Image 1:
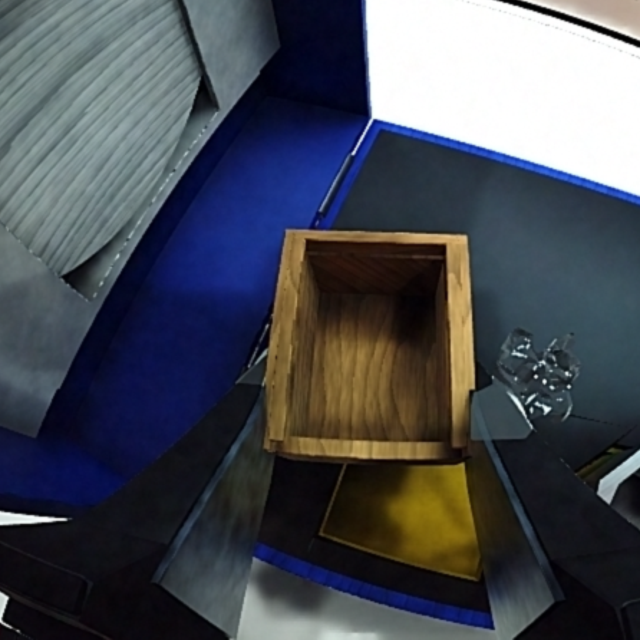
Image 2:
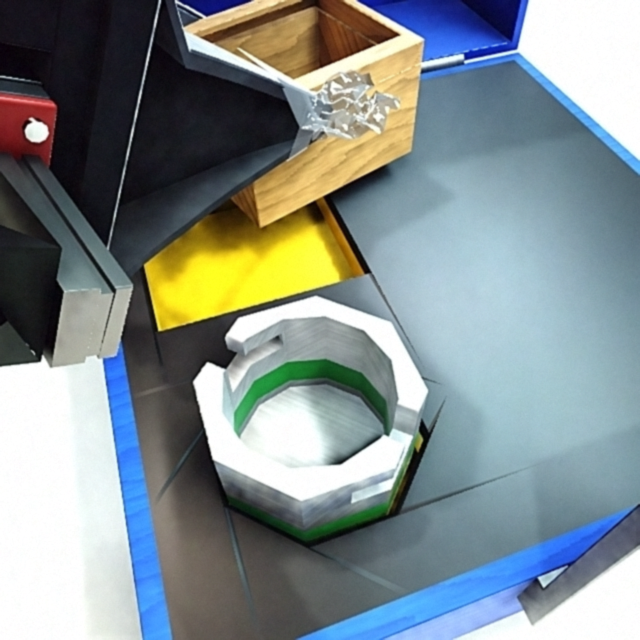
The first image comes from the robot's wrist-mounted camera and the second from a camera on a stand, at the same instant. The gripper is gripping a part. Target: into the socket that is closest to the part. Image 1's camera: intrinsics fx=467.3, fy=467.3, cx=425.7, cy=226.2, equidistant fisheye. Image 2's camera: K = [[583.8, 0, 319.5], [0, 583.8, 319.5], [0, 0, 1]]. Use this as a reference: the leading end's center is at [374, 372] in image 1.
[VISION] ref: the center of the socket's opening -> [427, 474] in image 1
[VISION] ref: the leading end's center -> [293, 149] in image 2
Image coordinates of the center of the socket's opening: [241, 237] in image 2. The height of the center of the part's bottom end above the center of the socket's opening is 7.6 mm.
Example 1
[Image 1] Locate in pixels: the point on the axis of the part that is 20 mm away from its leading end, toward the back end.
[372, 353]
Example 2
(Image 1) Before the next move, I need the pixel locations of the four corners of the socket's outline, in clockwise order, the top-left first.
[377, 361], [531, 405], [482, 585], [313, 537]
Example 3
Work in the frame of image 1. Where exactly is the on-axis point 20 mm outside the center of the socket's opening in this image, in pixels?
[433, 471]
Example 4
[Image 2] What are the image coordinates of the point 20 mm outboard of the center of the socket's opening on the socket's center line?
[232, 180]
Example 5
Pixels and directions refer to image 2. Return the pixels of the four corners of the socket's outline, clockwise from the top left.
[126, 206], [310, 163], [370, 272], [154, 332]
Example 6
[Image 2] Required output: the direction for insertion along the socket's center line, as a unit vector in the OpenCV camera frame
[0.02, 0.61, 0.79]
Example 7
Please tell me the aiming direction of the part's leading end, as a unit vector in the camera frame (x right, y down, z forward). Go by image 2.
[0.02, 0.61, 0.79]
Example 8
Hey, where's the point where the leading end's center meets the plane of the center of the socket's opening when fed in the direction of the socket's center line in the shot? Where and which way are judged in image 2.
[295, 169]
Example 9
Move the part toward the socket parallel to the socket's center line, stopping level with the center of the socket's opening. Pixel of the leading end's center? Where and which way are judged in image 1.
[375, 378]
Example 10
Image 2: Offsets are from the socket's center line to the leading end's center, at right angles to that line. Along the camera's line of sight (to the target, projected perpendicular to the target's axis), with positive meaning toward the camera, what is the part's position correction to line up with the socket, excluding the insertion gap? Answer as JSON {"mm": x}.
{"mm": 27.9}
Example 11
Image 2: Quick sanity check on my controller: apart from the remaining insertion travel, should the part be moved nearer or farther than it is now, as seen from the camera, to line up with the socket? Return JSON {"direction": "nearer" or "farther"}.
{"direction": "nearer"}
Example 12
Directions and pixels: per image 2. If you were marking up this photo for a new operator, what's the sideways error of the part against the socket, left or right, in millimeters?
Right, 17.9 mm
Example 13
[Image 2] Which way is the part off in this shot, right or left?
It's off to the right.
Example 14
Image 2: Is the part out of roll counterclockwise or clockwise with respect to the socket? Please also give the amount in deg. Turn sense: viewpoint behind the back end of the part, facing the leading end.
17° counterclockwise
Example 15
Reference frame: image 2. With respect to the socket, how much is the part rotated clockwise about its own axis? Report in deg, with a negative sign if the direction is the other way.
-17
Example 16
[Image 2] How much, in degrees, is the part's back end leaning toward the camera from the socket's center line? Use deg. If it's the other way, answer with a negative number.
0
